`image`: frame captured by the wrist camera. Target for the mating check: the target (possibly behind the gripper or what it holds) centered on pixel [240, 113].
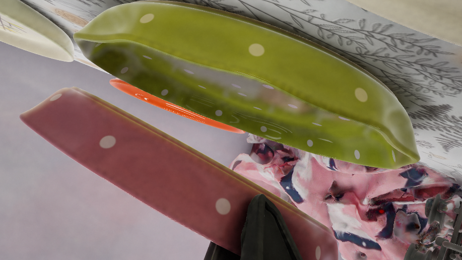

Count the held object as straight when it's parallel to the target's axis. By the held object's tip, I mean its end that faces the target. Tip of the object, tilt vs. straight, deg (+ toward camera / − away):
-3°
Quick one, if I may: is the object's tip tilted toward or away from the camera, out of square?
Away
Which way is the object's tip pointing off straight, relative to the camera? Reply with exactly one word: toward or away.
away
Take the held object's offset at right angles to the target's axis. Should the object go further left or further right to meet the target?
right
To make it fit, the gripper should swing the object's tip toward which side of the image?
Left
